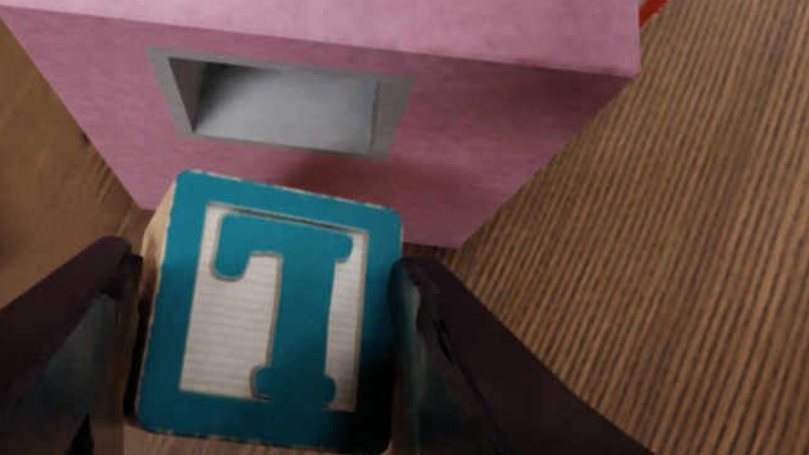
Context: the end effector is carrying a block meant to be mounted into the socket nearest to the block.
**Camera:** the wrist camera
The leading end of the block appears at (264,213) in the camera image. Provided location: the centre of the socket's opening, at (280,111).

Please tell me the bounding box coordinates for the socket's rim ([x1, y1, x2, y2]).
[167, 56, 392, 155]
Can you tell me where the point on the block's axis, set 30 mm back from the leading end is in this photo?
(236,437)
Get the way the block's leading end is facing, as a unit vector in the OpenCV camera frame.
[0.11, -0.93, 0.36]
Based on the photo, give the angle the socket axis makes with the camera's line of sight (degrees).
68.4 degrees
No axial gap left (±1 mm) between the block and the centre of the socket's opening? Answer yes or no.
no
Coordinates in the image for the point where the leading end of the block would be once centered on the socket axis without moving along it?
(264,220)
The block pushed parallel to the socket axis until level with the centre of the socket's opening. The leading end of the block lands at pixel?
(280,102)
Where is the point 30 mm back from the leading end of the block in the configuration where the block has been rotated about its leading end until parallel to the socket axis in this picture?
(232,436)
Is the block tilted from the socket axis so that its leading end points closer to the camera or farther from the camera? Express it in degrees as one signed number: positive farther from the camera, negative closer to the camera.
+1.2
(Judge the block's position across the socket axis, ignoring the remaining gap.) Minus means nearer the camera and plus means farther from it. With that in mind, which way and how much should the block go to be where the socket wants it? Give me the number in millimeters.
+4 mm
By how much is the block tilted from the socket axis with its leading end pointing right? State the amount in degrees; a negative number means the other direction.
-1.1
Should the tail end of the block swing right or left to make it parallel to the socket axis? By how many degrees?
left, 1.1 degrees
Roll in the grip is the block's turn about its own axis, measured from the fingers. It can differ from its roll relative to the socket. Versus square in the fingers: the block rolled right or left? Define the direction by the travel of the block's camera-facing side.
right
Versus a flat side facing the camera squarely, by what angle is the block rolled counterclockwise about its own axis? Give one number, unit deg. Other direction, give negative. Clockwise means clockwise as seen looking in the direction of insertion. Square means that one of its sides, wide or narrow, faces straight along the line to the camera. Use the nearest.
-13.3
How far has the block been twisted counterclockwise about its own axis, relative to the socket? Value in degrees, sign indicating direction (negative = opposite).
-16.7
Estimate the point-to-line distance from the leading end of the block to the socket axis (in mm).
4 mm
